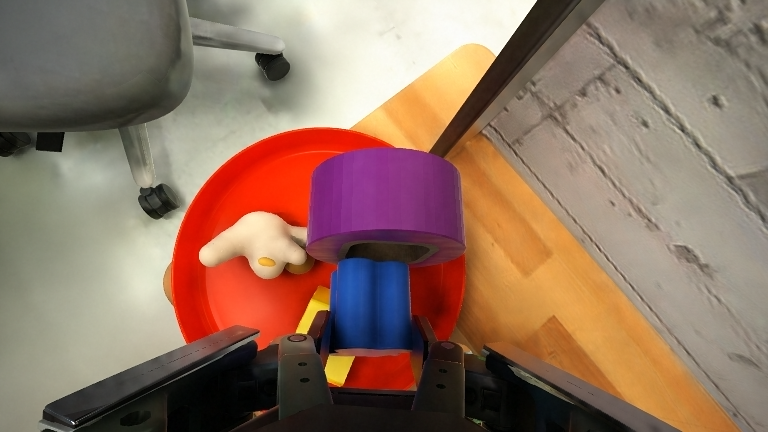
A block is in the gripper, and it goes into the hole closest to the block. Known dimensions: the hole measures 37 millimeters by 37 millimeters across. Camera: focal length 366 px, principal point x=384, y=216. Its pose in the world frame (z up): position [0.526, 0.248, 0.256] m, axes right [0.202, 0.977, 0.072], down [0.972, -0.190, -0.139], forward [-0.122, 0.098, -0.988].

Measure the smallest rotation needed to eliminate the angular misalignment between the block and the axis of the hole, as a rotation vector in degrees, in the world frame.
[2, 7, 0]
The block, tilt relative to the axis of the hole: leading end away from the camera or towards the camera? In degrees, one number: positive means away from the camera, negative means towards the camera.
6.8
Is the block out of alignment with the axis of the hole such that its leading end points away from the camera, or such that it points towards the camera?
away
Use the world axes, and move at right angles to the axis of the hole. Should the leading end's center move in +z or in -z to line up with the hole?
+z
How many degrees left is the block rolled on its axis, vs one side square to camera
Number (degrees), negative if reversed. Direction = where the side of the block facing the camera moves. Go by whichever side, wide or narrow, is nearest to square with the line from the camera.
-16.1
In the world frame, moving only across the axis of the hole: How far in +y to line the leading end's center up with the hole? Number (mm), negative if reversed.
7.9
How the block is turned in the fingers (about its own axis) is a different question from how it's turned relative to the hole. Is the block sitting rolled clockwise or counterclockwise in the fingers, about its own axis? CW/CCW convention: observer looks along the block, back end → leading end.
clockwise
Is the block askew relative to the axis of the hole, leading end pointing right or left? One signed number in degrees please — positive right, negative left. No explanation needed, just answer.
-0.7
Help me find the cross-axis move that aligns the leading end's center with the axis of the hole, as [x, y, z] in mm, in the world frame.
[-1.4, 7.9, 15.0]
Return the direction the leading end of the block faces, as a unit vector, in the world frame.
[-0.93, 0.20, -0.31]
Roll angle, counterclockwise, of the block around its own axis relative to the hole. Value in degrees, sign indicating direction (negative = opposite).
-5.6
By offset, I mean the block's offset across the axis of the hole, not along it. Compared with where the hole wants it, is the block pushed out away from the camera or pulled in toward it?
Pushed out
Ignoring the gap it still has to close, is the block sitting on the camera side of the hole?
No
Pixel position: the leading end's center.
x=369, y=270
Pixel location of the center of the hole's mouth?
x=385, y=253
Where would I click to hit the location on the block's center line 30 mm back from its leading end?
x=368, y=331
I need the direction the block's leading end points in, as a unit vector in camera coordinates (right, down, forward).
[-0.02, -0.90, 0.44]
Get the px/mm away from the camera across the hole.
0.5
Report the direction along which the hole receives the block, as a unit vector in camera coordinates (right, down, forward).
[0.00, -0.94, 0.33]
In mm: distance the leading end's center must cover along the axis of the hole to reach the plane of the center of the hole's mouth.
5.1 mm
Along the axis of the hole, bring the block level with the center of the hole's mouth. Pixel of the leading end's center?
x=369, y=260
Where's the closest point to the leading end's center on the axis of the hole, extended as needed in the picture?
x=386, y=264
